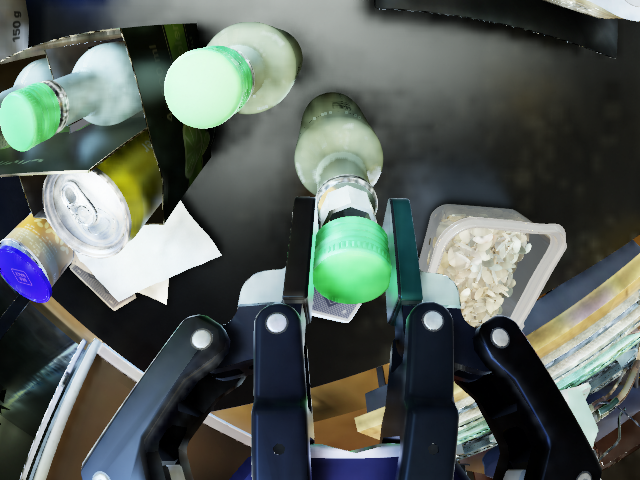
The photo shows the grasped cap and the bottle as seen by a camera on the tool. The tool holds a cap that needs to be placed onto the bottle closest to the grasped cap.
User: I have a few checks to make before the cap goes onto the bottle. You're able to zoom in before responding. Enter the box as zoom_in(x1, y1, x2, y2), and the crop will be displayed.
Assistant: zoom_in(280, 160, 420, 300)
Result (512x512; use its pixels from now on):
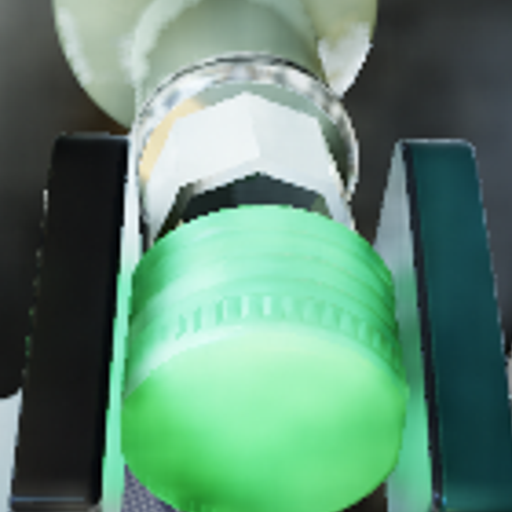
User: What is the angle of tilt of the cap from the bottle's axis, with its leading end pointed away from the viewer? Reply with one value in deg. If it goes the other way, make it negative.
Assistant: -5
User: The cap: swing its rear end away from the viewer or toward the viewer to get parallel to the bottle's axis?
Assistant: Toward
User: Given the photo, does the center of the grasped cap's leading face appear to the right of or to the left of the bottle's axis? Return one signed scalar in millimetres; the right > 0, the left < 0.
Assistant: 0
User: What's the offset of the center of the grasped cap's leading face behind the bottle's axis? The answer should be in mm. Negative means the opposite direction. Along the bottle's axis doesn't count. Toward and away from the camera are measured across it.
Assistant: 2
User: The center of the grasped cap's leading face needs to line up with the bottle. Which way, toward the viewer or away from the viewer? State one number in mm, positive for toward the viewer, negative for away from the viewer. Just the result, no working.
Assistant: 2
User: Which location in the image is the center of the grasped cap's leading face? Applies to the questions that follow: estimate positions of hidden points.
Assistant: [259, 306]
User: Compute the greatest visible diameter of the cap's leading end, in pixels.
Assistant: 271 px
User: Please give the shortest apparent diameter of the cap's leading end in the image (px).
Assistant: 204 px
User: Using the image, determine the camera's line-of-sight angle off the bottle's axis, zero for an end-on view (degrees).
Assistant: 33°
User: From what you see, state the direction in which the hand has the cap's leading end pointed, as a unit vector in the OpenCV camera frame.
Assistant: [0.04, -0.65, 0.76]
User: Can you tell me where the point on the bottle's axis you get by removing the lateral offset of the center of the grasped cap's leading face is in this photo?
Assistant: [260, 290]
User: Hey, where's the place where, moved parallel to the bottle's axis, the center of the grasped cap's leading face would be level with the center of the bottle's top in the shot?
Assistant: [254, 267]
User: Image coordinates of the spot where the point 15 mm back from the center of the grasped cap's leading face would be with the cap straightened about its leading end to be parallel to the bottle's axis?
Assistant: [274, 410]
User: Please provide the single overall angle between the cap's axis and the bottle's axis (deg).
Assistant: 6°
